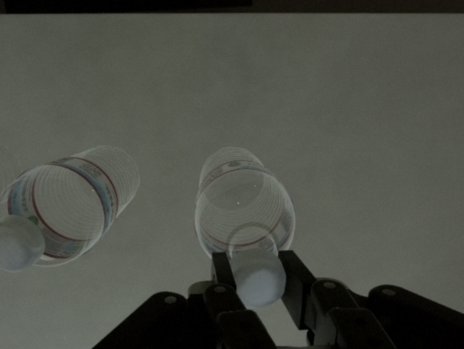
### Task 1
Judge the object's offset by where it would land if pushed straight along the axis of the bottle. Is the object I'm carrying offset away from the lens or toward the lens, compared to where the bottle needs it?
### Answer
It's offset away from the lens.
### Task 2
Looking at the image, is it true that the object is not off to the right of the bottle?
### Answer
Yes
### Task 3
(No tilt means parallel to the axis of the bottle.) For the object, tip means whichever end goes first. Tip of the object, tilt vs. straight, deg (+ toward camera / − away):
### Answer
8°
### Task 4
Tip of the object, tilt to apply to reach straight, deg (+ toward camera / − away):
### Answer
-8°
